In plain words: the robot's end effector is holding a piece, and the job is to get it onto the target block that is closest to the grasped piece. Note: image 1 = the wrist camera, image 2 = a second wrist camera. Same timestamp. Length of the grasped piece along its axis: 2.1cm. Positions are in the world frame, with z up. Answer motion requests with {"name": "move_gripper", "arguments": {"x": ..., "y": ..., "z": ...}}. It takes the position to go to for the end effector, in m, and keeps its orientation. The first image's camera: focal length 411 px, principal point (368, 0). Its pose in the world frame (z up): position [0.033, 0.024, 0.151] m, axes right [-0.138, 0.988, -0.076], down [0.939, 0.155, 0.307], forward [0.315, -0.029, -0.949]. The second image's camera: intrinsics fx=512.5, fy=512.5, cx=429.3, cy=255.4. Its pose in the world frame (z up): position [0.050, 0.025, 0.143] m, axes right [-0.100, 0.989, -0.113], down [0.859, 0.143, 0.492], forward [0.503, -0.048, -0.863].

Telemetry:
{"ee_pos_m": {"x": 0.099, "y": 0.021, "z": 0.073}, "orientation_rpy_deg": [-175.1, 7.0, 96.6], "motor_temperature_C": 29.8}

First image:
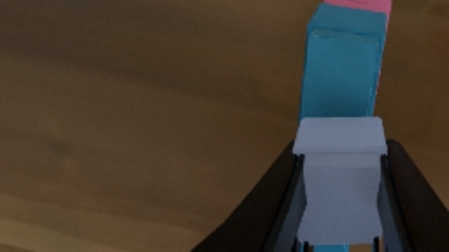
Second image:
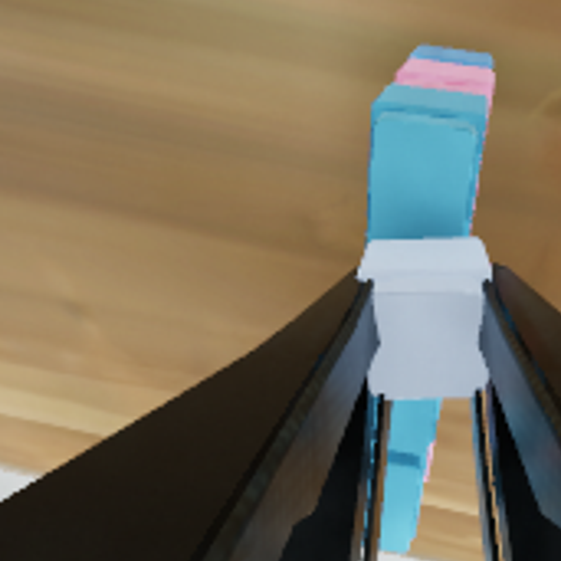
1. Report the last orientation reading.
[-175.1, 7.0, 96.6]
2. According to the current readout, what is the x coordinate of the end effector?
0.099
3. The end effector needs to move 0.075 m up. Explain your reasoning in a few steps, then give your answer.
Now at {"x": 0.099, "y": 0.021, "z": 0.073}
Move by {"x": 0.000, "y": 0.000, "z": 0.075}
x: 0.099 + 0.000 = 0.099
y: 0.021 + 0.000 = 0.021
z: 0.073 + 0.075 = 0.148
=> {"name": "move_gripper", "arguments": {"x": 0.099, "y": 0.021, "z": 0.148}}
